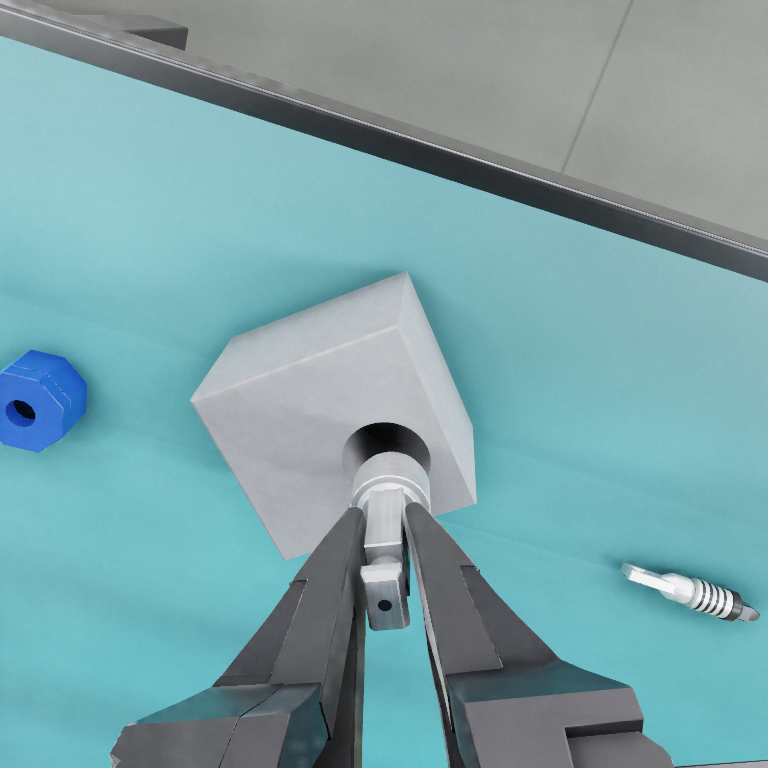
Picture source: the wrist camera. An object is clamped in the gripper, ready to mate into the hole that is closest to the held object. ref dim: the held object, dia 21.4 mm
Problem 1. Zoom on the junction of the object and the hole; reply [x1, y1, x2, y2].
[220, 310, 620, 710]
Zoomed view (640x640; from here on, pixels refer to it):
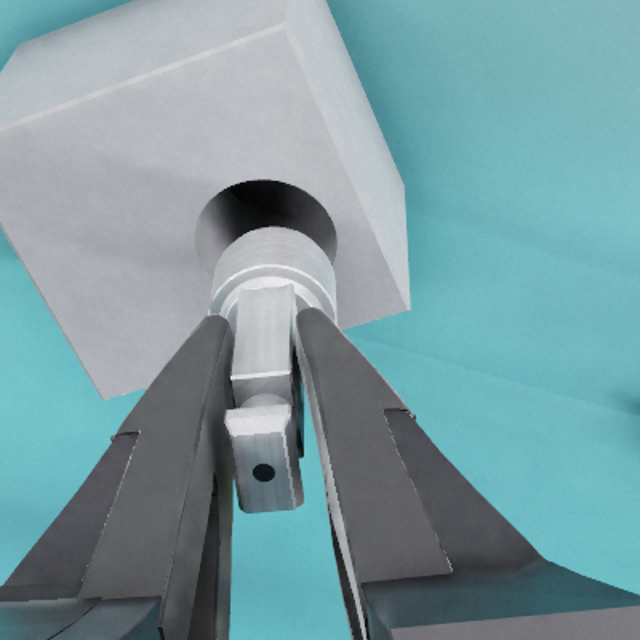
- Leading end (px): [274, 275]
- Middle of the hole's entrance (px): [265, 242]
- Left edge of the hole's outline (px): [194, 232]
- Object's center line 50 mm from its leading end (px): [265, 445]
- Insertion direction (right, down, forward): [0.08, -0.44, 0.89]
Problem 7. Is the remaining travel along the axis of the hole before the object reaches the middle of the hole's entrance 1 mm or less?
No
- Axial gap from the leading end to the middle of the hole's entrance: 13.0 mm
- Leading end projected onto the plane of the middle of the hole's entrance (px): [279, 237]
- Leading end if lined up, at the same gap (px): [259, 280]
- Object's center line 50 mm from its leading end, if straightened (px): [249, 473]
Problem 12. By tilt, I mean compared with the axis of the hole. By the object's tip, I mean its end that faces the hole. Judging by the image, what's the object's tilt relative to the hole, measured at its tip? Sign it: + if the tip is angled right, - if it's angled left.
-2°
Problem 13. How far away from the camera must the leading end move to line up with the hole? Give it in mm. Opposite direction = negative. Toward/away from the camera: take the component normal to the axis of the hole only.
1.5
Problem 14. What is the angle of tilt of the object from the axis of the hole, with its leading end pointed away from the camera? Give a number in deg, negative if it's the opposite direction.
6
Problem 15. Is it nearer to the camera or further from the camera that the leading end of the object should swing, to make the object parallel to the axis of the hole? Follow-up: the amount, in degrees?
Nearer, 6°
